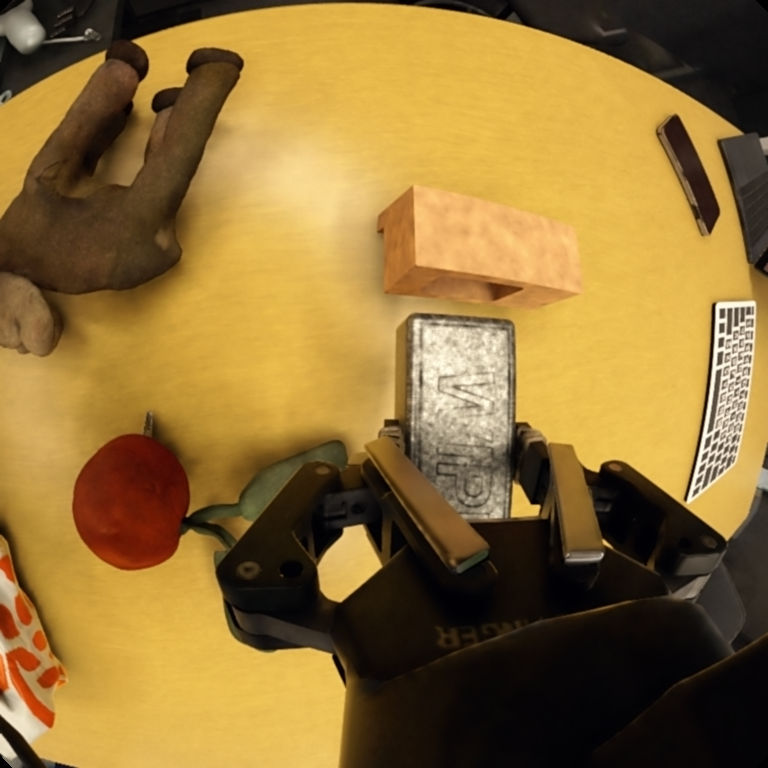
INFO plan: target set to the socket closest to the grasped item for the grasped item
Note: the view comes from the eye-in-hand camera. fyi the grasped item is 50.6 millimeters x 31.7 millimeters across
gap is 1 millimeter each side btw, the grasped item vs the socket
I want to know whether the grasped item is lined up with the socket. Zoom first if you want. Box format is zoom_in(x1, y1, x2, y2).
zoom_in(230, 220, 620, 610)
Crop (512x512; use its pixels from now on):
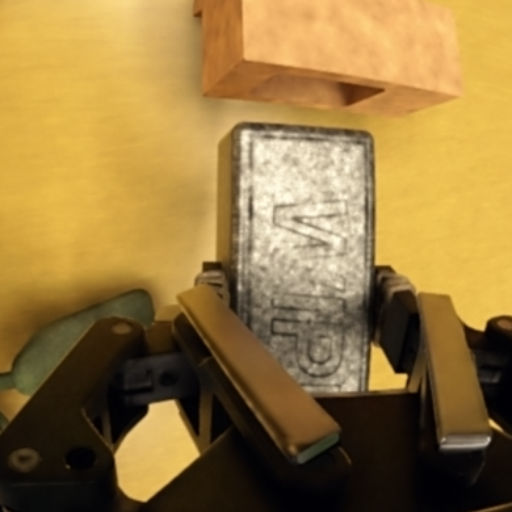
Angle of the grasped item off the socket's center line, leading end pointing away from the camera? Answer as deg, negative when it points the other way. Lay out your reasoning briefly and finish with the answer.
If it were straight, the grasped item would be seen about 78° from end-on
It's seen about 78° from end-on
Its back end leans 78 - 78 = 0°
So: 0
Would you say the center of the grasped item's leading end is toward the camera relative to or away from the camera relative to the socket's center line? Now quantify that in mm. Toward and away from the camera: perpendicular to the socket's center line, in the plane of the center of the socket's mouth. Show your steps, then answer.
Leading end at [293, 132], socket at [315, 91]
Gap along the axis ≈ 23.5 mm
Pushed straight in, it lands at [291, 69]
Its miss has a component of 23.3 px toward the camera
Scale that way ≈ 0.77 px/mm
Offset = 23.3 / 0.77 = 30.3 mm
So: toward, 30.3 mm
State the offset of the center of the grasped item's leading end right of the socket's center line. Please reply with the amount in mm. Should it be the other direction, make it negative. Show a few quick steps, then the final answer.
Leading end at [293, 132], socket at [315, 91]
Gap along the axis ≈ 23.5 mm
Pushed straight in, it lands at [291, 69]
Its miss has a component of 23.2 px left
Scale that way ≈ 2.55 px/mm
Offset = 23.2 / 2.55 = 9.1 mm
So: -9.1
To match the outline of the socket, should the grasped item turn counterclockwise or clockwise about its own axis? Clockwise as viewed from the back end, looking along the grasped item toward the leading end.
clockwise
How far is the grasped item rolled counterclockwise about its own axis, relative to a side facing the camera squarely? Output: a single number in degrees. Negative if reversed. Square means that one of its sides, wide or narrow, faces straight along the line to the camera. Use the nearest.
-19
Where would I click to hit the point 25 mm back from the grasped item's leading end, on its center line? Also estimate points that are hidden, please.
[294, 203]
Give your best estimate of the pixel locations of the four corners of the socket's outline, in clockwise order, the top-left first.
[243, 95], [276, 72], [389, 89], [346, 107]
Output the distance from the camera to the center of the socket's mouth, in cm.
20.7 cm
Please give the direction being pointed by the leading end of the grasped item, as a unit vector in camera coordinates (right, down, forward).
[0.01, -1.00, 0.04]
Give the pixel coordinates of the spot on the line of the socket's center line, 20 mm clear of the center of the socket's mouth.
[317, 138]
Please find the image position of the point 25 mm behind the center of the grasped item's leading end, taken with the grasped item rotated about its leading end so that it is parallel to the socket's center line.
[295, 203]
